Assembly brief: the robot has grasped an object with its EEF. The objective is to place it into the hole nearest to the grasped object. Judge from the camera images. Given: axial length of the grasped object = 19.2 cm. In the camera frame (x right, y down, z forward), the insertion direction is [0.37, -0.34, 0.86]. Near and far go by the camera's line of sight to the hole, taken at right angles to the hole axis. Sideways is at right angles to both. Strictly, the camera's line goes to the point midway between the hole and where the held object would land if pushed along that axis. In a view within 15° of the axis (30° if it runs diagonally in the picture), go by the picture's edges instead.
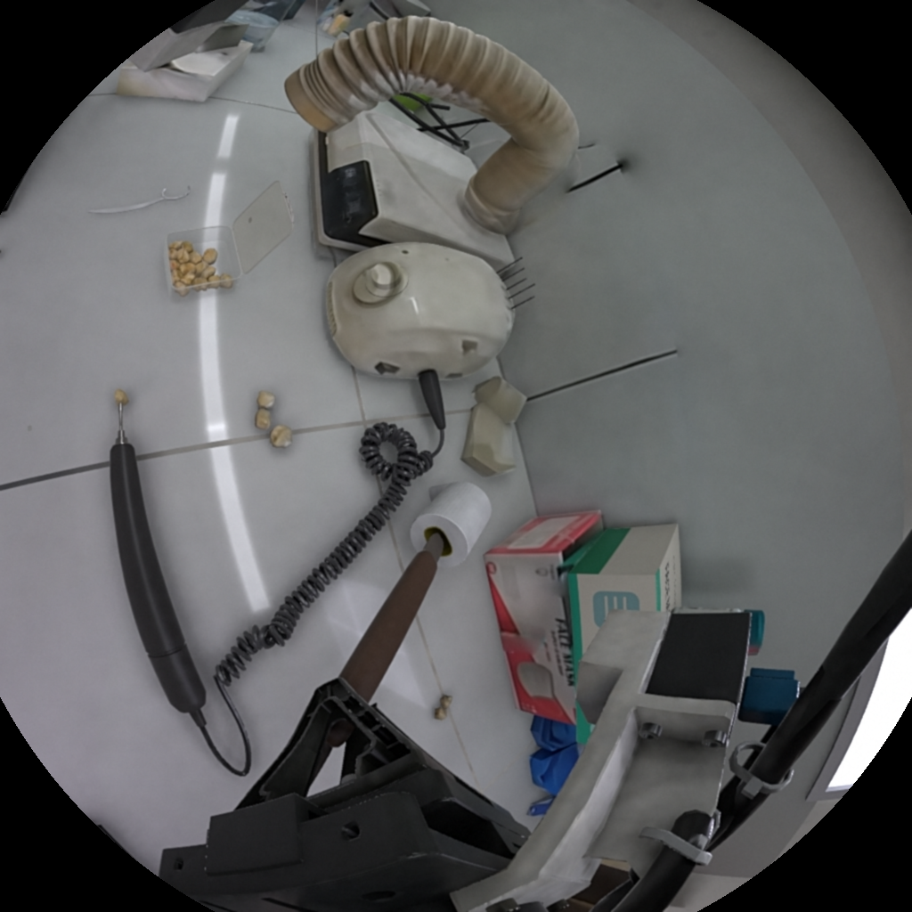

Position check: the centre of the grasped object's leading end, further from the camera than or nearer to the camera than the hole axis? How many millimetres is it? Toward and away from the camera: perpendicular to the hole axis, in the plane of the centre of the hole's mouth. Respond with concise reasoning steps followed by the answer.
Leading end at x=440, y=537, hole at x=438, y=541
Gap along the axis ≈ 2.3 mm
Pushed straight in, it lands at x=441, y=536
Its miss has a component of 6.9 px nearer to the camera
Scale that way ≈ 1.09 px/mm
Offset = 6.9 / 1.09 = 6.3 mm
=> Nearer, 6.3 mm
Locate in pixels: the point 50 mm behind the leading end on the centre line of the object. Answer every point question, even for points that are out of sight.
x=412, y=587
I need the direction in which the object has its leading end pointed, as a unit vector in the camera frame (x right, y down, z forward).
[0.27, -0.37, 0.89]
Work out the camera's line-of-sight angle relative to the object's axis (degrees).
40°
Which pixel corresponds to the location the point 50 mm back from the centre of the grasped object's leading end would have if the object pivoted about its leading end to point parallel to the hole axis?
x=404, y=583
